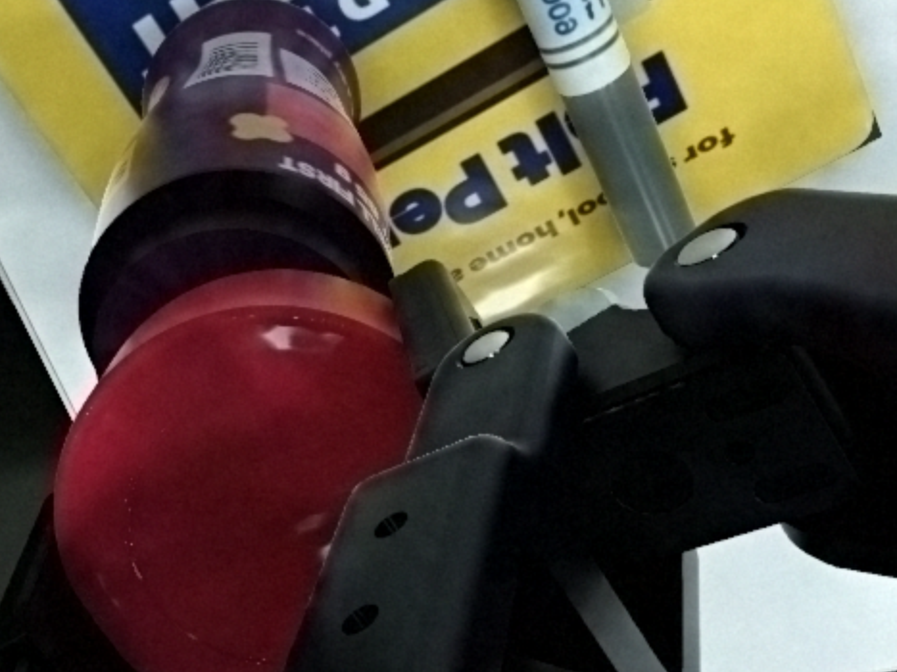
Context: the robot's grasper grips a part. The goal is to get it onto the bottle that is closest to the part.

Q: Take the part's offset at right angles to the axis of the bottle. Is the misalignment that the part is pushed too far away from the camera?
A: No

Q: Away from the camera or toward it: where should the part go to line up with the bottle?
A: Away from it

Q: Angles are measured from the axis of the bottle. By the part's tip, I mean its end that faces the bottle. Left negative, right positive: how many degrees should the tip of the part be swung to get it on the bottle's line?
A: -4°

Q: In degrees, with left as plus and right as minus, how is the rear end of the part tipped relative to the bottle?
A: +4°

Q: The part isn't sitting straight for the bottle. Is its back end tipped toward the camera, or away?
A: Toward

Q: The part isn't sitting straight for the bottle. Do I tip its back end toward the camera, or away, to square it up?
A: Away

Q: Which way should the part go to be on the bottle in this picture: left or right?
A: left

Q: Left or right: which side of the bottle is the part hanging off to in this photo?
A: right
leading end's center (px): [282, 464]
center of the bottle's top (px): [234, 358]
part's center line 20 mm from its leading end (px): [272, 527]
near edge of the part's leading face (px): [294, 268]
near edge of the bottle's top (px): [237, 227]
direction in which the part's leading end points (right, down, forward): [0.12, -0.28, 0.95]
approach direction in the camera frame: [0.07, -0.55, 0.83]

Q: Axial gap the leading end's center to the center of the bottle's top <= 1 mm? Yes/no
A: no
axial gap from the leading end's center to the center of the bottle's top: 29 mm
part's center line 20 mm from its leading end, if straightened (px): [282, 573]
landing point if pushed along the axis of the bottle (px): [282, 342]
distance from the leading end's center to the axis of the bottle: 7 mm
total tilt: 17°
